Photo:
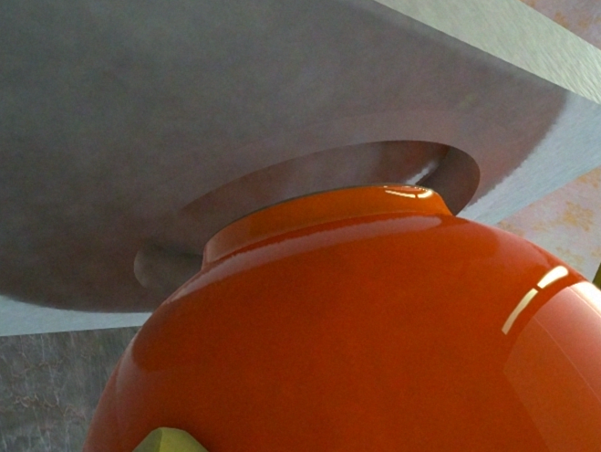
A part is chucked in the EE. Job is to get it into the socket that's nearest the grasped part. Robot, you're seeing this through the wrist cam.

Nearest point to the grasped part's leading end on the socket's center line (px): [316, 249]
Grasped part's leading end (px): [323, 229]
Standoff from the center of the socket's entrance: 3.0 mm
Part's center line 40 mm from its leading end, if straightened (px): [381, 413]
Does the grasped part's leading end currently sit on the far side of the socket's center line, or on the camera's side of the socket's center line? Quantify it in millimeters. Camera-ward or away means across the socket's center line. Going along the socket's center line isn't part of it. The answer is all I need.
Camera's side, 11.5 mm
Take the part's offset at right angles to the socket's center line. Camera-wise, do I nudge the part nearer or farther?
farther
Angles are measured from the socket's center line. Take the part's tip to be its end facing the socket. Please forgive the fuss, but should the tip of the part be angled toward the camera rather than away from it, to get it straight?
No
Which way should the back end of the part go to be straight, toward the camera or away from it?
Toward the camera, by 4°.
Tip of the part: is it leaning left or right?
Right.
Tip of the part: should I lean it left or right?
Left.
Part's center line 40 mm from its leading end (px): [364, 417]
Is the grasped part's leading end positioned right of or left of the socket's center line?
Right
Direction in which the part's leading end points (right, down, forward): [-0.20, -0.92, 0.35]
